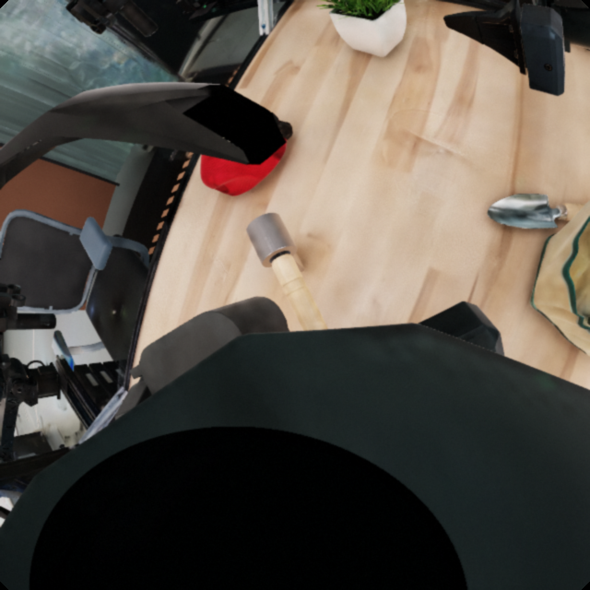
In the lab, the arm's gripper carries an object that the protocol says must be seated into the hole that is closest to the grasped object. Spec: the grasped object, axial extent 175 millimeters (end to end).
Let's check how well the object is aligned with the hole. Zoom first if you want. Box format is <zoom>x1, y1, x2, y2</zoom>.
<zoom>220, 230, 340, 350</zoom>
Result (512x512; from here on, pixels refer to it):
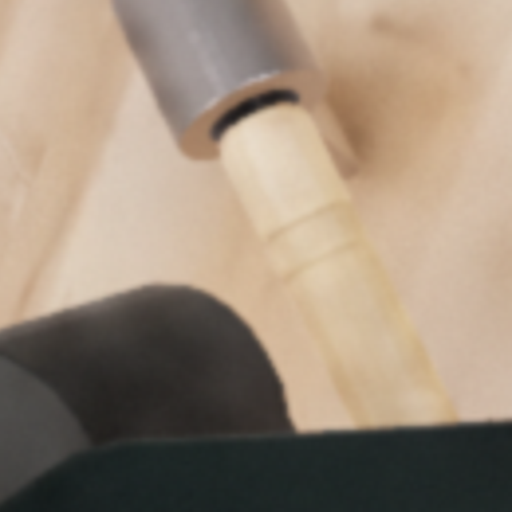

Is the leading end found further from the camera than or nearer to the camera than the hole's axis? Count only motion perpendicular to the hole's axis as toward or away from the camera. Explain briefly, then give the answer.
Leading end at (255, 117), hole at (254, 116)
Gap along the axis ≈ 5.2 mm
Pushed straight in, it lands at (242, 92)
Its miss has a component of 27.2 px nearer to the camera
Scale that way ≈ 2.14 px/mm
Offset = 27.2 / 2.14 = 12.7 mm
Answer: Nearer

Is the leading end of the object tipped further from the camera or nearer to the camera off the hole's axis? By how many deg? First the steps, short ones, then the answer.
If it were straight, the object would be seen about 68° from end-on
It's seen about 80° from end-on
Its rear end leans 80 - 68 = 12° further from the camera, so its leading end points nearer to the camera
Answer: Nearer, 12 degrees
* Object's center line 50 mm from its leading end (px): (387, 380)
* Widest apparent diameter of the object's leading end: 87 px
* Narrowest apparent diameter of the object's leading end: 16 px
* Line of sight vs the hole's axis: 68 degrees
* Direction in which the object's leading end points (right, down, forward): [-0.45, -0.89, 0.04]
